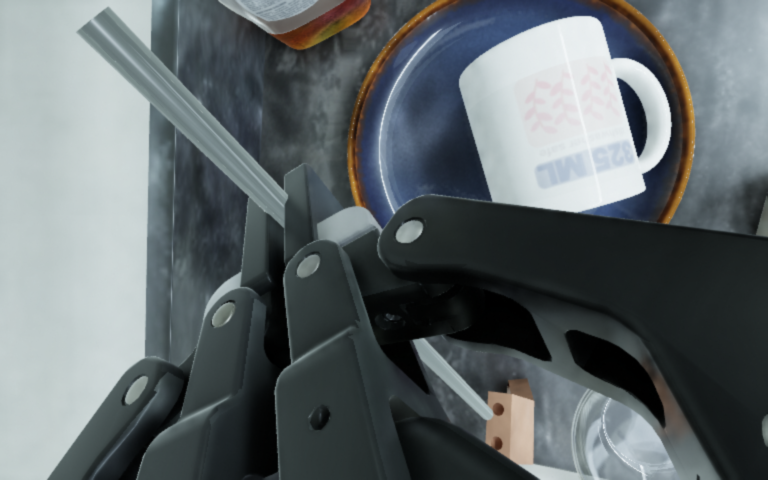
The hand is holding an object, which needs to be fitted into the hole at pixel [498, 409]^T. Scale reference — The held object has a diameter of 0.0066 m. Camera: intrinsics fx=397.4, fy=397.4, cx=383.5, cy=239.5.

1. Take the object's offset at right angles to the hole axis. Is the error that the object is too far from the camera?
No
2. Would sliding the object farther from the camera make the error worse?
No
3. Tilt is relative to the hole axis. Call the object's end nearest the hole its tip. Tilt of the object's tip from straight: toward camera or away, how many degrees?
Away, 8°
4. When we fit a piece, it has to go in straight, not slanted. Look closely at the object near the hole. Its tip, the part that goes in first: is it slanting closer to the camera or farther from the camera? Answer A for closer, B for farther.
B
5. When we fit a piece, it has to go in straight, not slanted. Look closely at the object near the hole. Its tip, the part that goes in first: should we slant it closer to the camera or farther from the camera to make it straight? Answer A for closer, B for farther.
A
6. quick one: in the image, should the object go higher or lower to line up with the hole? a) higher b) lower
a
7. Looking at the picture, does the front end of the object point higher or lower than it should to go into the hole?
lower
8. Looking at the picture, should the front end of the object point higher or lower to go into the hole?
higher
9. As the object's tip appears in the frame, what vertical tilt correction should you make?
Tip tilted up
